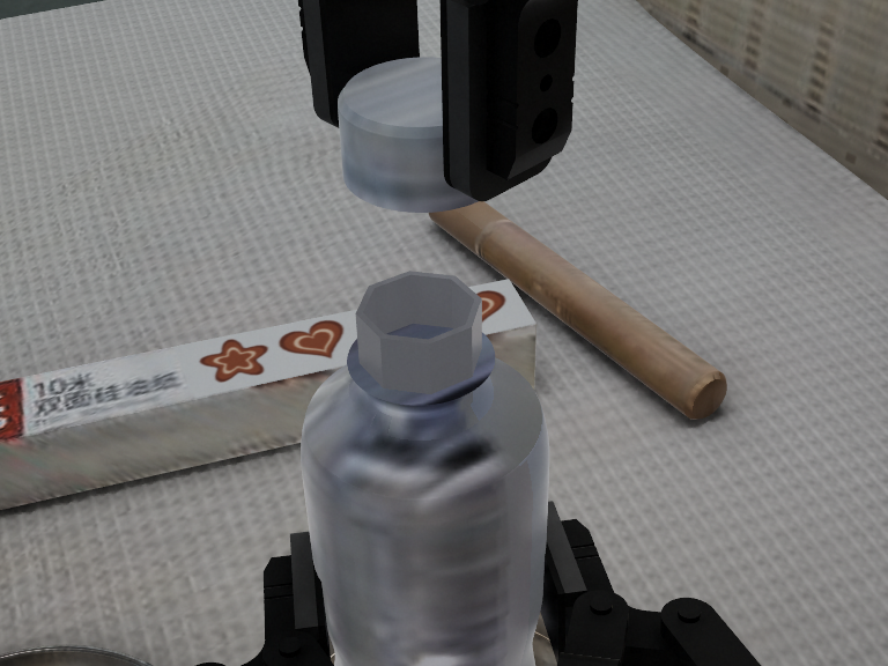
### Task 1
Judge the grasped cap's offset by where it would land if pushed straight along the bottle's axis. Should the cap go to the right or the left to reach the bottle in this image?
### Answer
The left
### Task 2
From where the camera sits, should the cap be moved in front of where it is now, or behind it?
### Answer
in front
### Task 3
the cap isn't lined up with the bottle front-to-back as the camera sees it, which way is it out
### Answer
back, away from the camera
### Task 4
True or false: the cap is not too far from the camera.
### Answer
False
